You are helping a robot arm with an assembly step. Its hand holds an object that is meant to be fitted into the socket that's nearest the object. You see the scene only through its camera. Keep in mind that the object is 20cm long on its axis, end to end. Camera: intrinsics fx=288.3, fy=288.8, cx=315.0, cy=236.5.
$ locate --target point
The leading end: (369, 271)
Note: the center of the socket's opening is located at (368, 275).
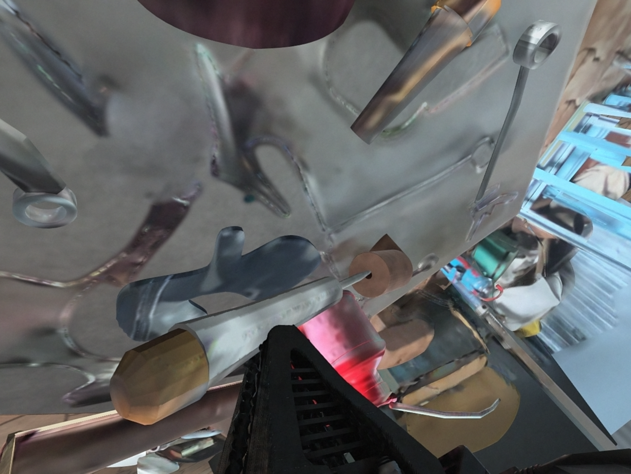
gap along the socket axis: 1.9 mm
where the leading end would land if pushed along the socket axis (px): (370, 271)

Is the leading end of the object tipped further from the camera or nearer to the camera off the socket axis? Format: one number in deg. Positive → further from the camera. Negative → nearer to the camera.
4

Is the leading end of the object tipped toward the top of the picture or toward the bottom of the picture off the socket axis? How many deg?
5° up

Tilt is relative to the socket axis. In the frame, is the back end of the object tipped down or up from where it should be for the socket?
down

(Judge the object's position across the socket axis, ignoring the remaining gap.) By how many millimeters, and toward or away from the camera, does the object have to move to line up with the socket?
2.9 mm away from the camera.

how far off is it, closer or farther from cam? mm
closer, 2.9 mm
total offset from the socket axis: 3.8 mm
